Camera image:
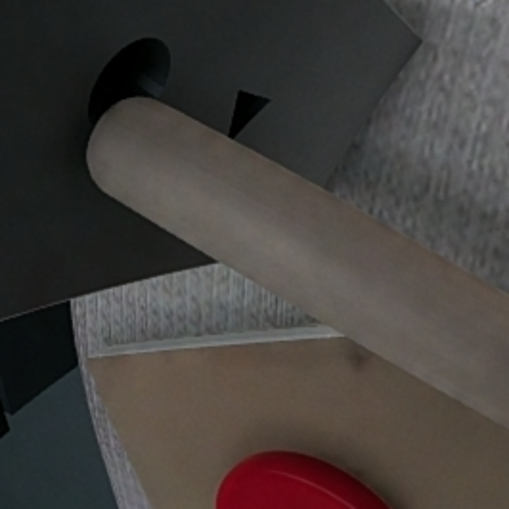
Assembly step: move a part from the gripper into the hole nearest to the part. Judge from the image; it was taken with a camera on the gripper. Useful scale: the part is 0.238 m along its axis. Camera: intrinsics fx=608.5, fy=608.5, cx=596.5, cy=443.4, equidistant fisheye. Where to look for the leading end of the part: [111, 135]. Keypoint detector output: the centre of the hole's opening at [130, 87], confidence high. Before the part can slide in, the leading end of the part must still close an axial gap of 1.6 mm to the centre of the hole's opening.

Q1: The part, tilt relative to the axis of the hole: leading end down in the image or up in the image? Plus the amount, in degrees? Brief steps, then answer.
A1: Leading end at [111, 135]
50 mm back along its center line: [377, 277]
If it were straight, that would be at [358, 311]
The difference has a component of 38.9 px up in the image
At about 7.89 px/mm, that's 38.9 / 7.89 = 4.9 mm
Its back end leans asin(4.9 / 50) = 6° that way, so its leading end points down in the image
=> Down, 6°
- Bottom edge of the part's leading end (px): [90, 173]
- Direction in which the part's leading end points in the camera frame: [-0.85, -0.47, -0.22]
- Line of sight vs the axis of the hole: 49°
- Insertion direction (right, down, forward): [-0.80, -0.55, -0.24]
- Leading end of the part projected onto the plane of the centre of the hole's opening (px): [105, 131]
